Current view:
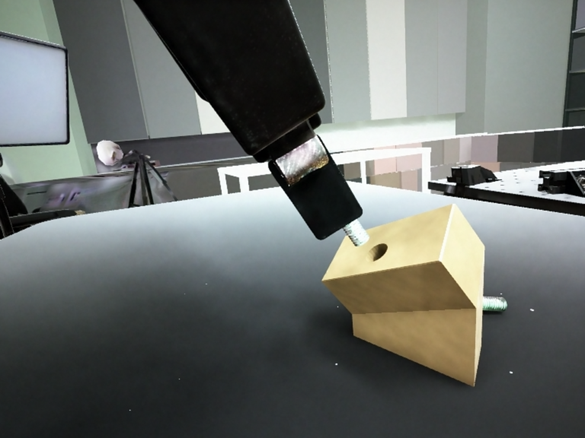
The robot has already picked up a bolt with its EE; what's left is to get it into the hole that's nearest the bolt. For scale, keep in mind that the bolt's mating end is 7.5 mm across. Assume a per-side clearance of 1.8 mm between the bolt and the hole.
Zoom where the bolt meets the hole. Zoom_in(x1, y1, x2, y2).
zoom_in(310, 190, 410, 290)
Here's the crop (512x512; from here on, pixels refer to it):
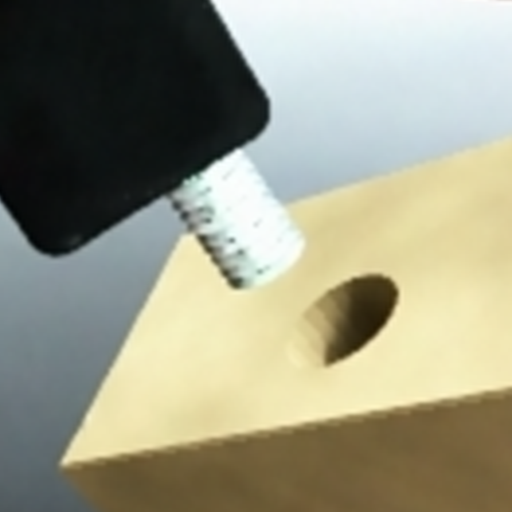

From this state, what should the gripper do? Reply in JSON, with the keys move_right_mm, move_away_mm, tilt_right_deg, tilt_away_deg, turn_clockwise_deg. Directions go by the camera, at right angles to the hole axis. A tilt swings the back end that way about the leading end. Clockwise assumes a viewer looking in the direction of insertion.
{"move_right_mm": 1.7, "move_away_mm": 1.0, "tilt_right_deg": -4, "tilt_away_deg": -2, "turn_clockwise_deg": 0}

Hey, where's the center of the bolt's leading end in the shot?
[265, 260]

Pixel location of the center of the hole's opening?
[341, 320]

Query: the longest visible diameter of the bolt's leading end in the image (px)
90 px

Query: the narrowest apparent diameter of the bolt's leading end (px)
38 px

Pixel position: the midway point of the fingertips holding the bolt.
[134, 159]

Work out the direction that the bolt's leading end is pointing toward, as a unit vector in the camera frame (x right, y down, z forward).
[0.59, 0.77, 0.25]

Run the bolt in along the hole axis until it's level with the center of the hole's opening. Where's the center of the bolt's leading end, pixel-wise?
[329, 337]

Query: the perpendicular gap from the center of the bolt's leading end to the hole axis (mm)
2.0 mm
